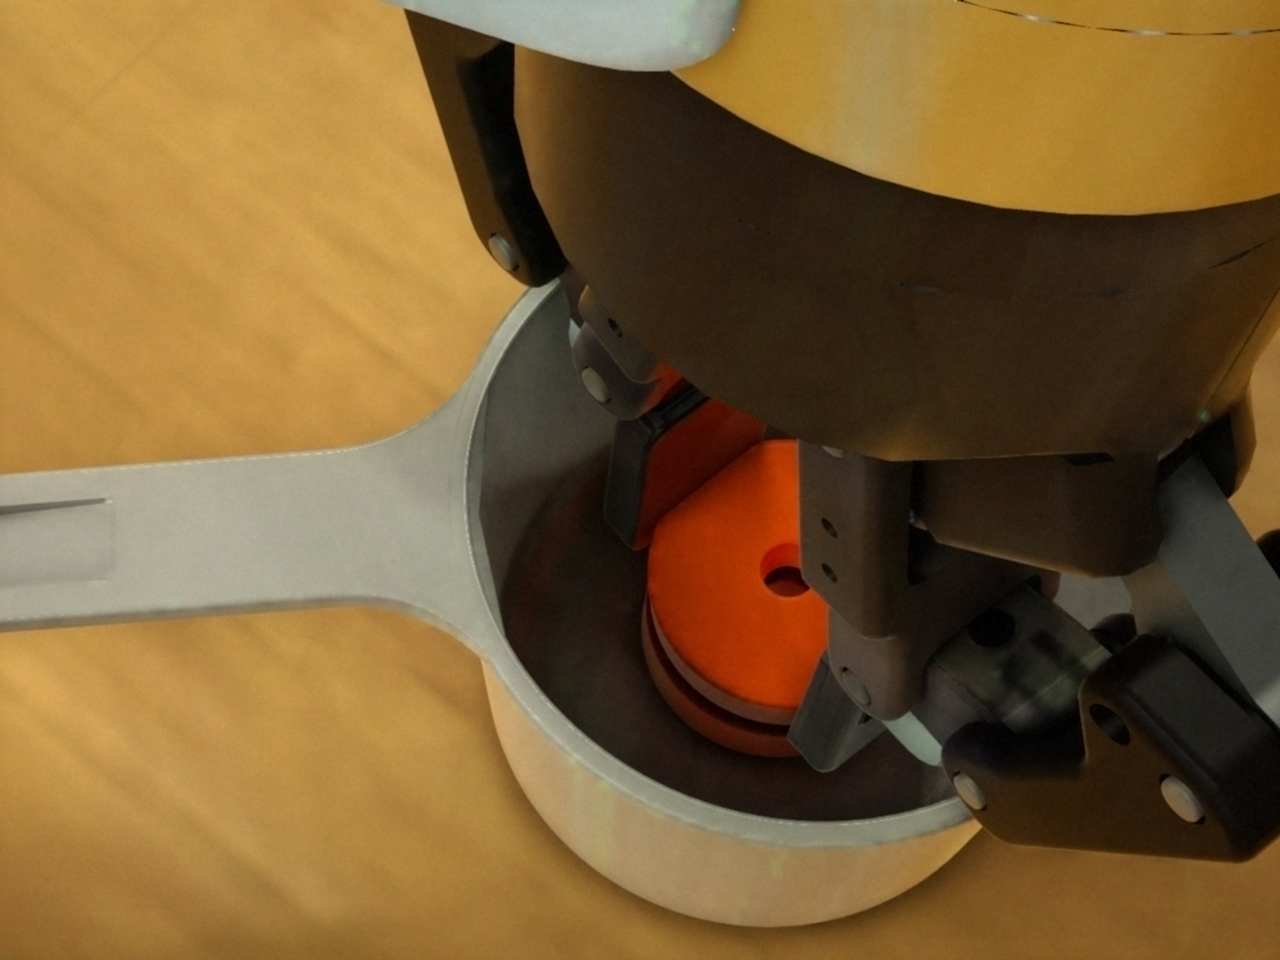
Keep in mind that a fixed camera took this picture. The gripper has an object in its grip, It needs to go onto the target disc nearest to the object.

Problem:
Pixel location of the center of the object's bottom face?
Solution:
[788, 592]
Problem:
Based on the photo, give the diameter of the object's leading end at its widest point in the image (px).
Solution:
277 px
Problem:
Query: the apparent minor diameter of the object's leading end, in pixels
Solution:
261 px
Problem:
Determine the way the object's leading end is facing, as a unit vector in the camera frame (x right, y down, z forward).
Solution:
[0.03, 0.33, 0.94]
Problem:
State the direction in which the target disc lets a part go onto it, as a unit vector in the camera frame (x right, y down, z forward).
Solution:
[-0.06, 0.41, 0.91]
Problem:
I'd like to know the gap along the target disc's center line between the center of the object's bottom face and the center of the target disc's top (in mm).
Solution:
5.7 mm
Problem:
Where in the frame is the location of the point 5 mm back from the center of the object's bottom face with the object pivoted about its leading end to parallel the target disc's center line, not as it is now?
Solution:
[792, 578]
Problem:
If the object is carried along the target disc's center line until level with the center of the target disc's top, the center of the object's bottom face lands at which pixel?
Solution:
[783, 608]
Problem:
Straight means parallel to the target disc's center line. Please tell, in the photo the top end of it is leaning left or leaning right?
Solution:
left
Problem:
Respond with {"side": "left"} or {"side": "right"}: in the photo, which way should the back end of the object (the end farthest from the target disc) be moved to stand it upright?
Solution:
{"side": "right"}
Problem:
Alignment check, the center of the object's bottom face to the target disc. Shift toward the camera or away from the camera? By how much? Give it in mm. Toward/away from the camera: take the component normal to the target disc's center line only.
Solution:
Away, 0.2 mm
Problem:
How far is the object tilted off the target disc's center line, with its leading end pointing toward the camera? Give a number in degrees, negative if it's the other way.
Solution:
-6.1
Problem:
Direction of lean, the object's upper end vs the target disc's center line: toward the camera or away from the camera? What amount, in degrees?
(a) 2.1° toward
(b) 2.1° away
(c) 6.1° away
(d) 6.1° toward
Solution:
d
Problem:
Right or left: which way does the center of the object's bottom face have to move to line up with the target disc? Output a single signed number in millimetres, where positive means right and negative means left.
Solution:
-0.3
